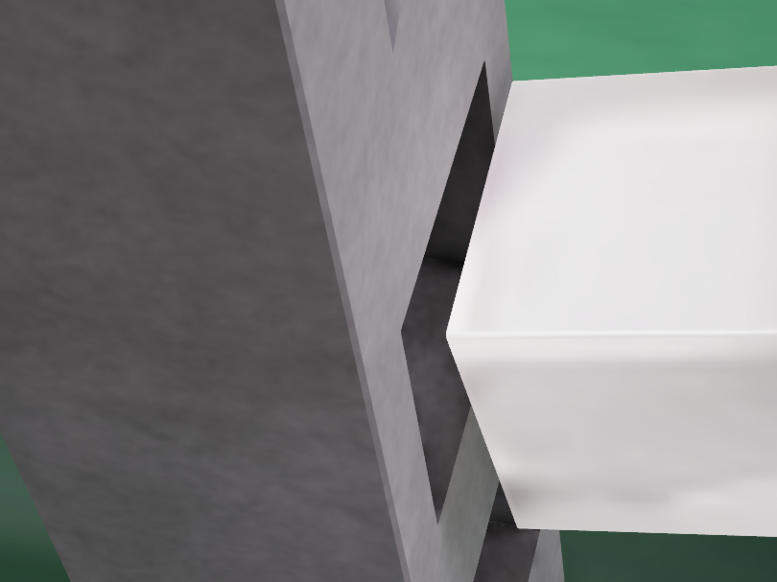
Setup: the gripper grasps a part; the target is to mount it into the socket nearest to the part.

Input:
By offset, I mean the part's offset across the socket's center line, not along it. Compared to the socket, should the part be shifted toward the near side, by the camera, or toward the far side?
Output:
Toward the near side, 8 mm.
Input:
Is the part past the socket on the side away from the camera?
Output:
Yes
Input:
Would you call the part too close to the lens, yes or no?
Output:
No
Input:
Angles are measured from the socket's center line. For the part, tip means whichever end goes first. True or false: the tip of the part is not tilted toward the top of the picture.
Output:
True
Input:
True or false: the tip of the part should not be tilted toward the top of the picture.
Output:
False
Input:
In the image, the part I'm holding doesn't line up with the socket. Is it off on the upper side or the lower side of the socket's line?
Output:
lower
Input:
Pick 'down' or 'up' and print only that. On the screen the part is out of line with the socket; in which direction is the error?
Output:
down
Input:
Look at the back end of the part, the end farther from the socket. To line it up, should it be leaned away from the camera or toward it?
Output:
Away
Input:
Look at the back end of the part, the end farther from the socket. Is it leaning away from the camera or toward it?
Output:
Toward it
